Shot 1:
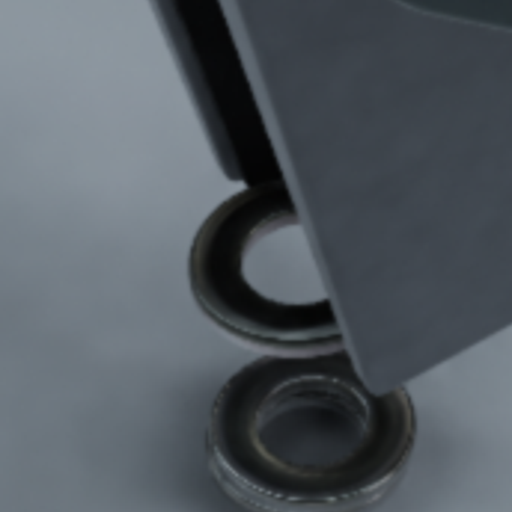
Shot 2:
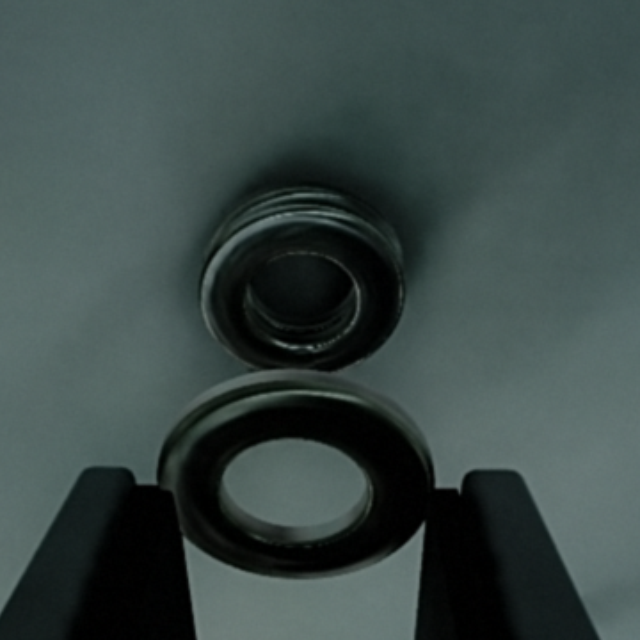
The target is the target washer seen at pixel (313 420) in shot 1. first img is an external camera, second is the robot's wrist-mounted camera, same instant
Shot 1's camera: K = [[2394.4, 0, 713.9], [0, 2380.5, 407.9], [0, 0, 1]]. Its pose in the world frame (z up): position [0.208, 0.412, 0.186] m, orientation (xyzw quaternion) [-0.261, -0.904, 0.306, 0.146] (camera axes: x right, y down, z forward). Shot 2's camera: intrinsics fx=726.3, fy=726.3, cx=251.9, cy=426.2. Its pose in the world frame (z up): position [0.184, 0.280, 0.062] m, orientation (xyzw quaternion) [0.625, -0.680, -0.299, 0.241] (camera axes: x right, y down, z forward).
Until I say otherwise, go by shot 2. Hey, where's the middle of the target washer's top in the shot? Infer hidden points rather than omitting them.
(301, 303)
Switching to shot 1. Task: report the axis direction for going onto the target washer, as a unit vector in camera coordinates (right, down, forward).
[-0.11, 0.63, 0.77]
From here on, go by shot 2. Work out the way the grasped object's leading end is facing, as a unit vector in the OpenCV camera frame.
[0.07, -0.65, 0.75]
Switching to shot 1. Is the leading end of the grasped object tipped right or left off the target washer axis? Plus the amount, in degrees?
Right, 3°
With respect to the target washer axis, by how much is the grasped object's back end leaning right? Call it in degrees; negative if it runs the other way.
-3
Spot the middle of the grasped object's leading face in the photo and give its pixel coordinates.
(302, 270)
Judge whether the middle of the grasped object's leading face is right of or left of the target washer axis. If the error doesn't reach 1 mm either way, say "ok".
ok
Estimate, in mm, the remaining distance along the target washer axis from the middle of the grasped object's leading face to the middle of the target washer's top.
22.3 mm
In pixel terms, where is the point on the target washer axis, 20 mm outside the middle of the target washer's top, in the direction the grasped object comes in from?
(307, 281)
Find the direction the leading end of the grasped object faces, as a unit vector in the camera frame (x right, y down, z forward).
[-0.05, 0.58, 0.81]
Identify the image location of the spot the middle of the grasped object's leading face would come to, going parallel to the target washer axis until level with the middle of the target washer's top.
(309, 427)
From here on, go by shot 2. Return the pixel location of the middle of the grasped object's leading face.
(294, 476)
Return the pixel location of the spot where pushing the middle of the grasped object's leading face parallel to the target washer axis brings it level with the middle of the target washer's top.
(295, 297)
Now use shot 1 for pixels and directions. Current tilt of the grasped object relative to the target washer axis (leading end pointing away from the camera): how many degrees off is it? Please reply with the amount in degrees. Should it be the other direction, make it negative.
3
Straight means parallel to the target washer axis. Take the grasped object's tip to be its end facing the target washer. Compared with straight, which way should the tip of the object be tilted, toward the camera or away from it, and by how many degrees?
Toward the camera, 3°
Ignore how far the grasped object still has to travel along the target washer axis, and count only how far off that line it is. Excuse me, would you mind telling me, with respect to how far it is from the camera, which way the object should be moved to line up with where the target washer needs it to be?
Farther from the camera
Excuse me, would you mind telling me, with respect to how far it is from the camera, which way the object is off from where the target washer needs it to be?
Too near the camera
